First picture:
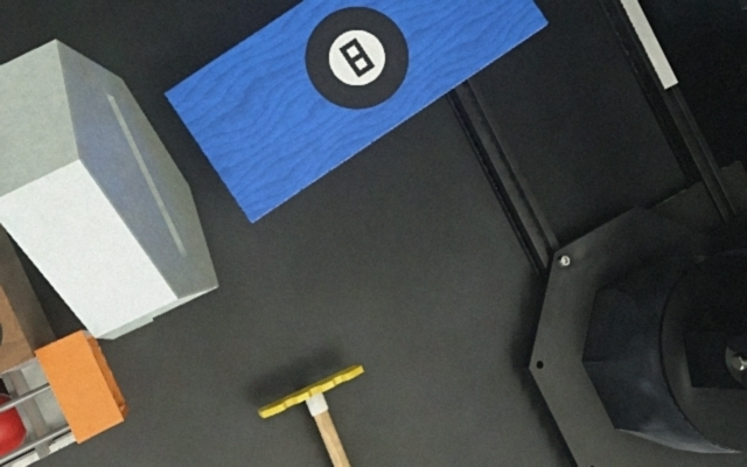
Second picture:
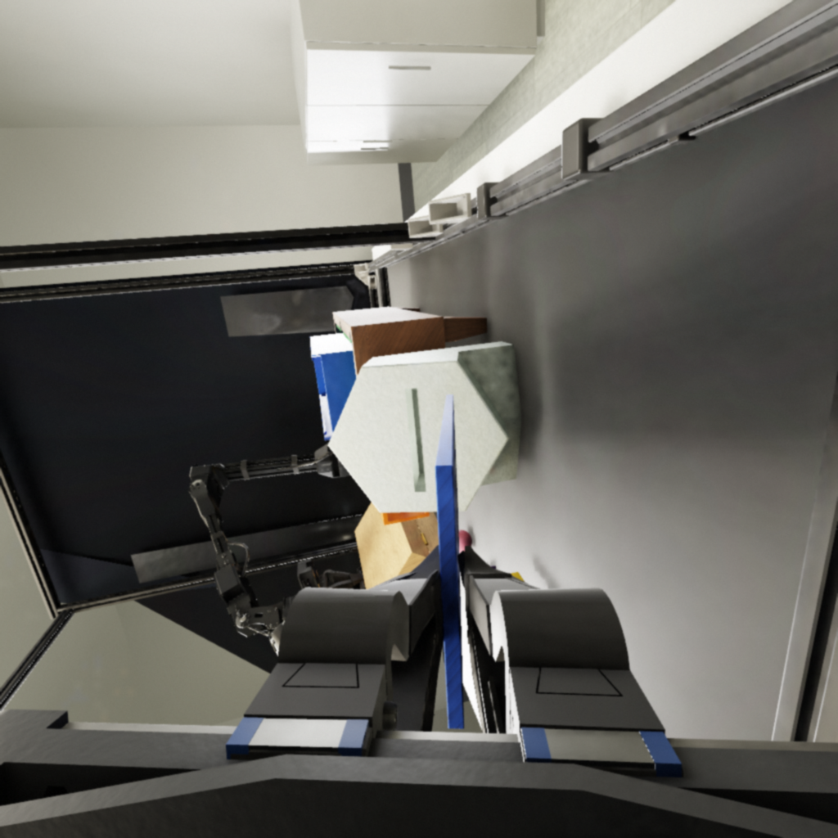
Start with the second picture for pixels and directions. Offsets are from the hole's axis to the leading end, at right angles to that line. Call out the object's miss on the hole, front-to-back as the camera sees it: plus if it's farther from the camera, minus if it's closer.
-9 mm
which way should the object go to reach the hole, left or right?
left
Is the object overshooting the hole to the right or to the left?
right
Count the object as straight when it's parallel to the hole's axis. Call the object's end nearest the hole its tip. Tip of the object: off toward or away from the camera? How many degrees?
Away, 9°
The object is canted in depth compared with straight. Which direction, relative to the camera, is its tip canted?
Away from the camera
